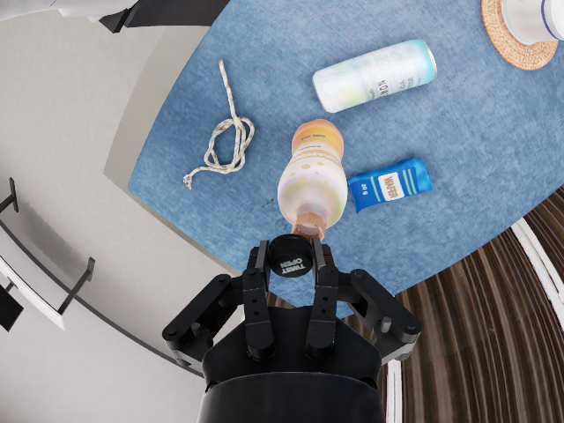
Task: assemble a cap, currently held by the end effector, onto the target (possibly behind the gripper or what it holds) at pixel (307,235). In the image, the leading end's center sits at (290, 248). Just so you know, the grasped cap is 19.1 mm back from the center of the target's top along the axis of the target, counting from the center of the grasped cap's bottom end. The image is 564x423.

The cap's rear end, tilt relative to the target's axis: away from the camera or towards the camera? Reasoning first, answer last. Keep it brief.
Leading end at (290, 248)
10 mm back along its center line: (290, 258)
If it were straight, that would be at (288, 258)
The difference has a component of 0.6 px away from the camera
At about 0.91 px/mm, that's 0.6 / 0.91 = 0.7 mm
Its rear end leans asin(0.7 / 10) = 4° that way, so its leading end points towards the camera
So: Away
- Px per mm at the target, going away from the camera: 0.9
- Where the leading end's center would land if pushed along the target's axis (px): (293, 232)
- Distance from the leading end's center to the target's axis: 11.5 mm
